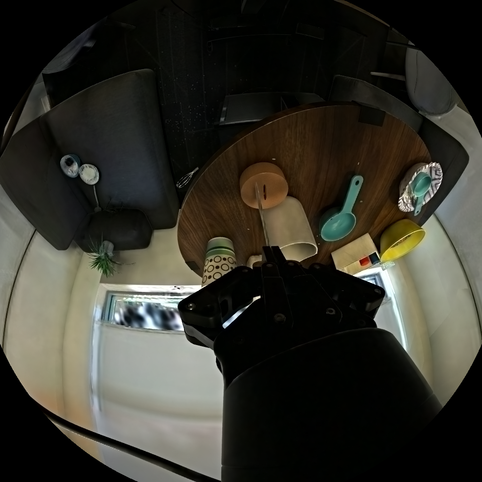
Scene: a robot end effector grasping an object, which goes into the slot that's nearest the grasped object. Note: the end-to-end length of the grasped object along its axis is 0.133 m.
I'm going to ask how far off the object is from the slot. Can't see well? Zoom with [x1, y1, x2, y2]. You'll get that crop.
[170, 150, 310, 290]
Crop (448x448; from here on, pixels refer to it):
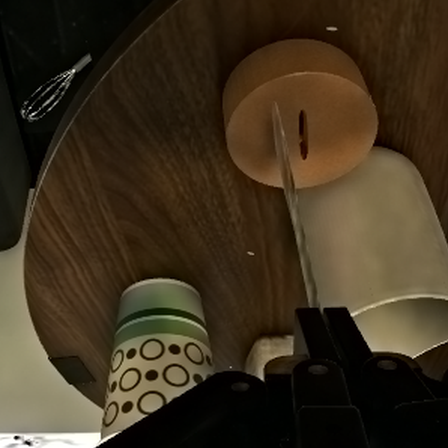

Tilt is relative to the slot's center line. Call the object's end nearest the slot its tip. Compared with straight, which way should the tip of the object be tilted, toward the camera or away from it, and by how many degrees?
Toward the camera, 10°

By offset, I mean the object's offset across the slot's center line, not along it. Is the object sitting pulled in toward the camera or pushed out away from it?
Pulled in toward the camera, 13.2 mm.

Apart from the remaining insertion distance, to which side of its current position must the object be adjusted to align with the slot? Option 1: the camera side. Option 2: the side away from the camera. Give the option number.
2

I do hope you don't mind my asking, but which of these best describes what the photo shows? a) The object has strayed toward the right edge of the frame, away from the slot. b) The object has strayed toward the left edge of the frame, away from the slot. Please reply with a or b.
b

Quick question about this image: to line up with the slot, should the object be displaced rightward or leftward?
It should be displaced rightward.
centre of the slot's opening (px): (303, 135)
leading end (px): (277, 131)
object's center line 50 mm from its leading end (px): (292, 200)
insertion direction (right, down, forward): [-0.07, -0.83, 0.56]
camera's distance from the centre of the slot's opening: 27.2 cm
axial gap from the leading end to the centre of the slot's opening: 8.2 mm
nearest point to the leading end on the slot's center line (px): (306, 147)
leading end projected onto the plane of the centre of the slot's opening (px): (274, 120)
